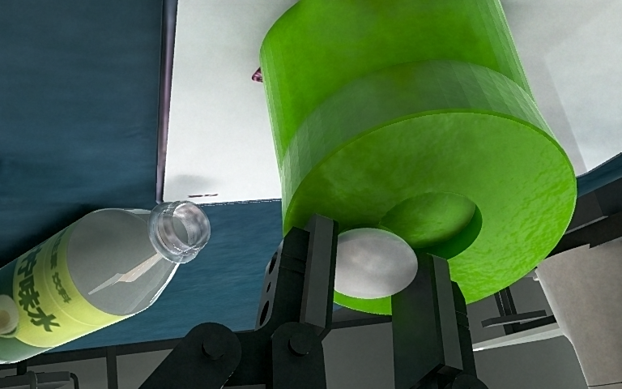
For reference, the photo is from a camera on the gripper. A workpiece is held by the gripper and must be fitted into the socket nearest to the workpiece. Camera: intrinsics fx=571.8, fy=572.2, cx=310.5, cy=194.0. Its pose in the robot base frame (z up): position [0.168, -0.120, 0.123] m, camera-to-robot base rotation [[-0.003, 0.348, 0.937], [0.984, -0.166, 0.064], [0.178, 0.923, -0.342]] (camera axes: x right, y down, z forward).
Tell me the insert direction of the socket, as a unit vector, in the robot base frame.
[0.45, 0.09, -0.89]
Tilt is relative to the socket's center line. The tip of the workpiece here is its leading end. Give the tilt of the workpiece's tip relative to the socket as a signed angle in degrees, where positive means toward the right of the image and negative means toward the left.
+8°
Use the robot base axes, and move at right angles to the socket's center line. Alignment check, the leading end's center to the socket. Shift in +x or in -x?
-x
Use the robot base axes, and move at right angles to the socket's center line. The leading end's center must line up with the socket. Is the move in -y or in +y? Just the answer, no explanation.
+y
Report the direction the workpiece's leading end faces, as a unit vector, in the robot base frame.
[0.44, 0.23, -0.87]
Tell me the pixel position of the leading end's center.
[367, 245]
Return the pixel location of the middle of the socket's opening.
[428, 230]
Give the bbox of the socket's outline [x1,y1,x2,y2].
[375, 191, 482, 265]
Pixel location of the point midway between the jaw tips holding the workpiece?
[366, 271]
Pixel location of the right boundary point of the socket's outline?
[482, 218]
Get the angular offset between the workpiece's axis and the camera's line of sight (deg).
48
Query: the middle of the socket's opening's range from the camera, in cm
17.4 cm
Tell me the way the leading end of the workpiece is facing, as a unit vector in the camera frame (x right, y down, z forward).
[0.07, -0.68, 0.73]
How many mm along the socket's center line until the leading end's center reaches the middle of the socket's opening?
2 mm
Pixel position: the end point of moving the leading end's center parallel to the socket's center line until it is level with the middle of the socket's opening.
[366, 240]
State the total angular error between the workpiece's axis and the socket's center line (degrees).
8
